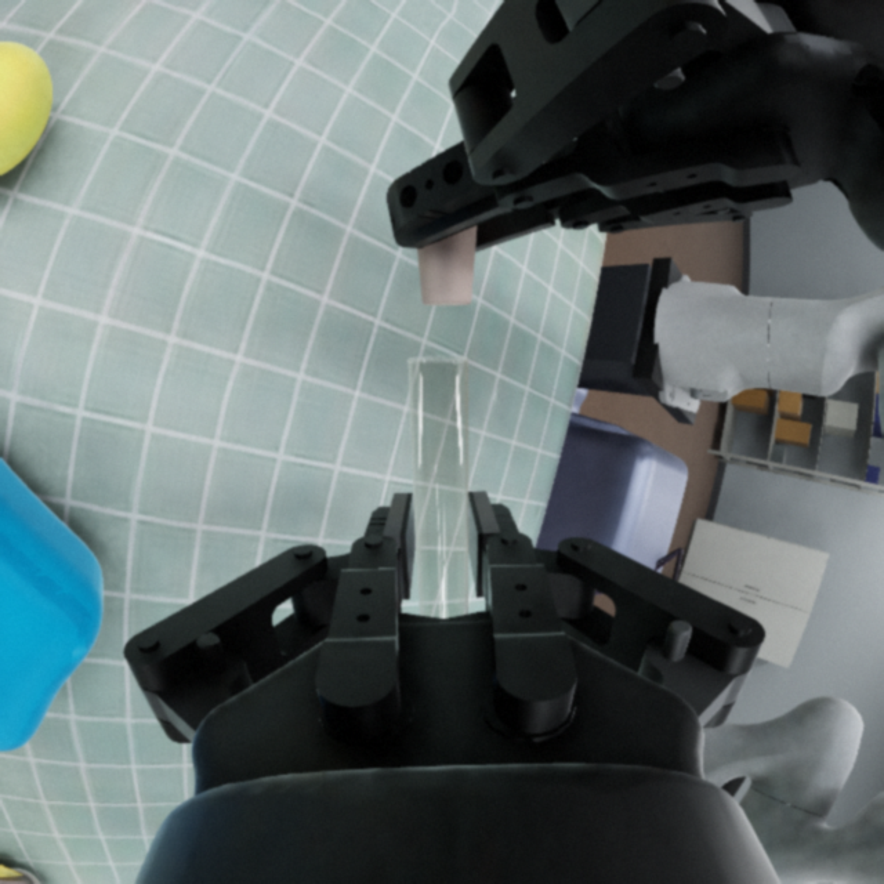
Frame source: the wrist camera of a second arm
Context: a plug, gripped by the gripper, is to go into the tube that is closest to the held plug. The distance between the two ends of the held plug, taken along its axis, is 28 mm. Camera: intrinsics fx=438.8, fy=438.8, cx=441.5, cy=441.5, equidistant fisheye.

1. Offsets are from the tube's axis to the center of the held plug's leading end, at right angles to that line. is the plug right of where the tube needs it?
yes

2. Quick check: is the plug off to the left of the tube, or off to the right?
It's off to the right.

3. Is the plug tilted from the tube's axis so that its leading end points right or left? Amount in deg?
Left, 0.6°
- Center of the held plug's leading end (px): [446, 304]
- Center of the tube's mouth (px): [437, 357]
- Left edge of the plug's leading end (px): [421, 304]
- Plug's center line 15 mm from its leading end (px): [446, 257]
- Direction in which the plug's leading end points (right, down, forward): [0.01, 0.97, 0.24]
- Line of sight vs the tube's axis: 87.1°

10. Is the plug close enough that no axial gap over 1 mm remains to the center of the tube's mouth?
No
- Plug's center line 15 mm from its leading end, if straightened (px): [445, 257]
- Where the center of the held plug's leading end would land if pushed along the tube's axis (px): [447, 357]
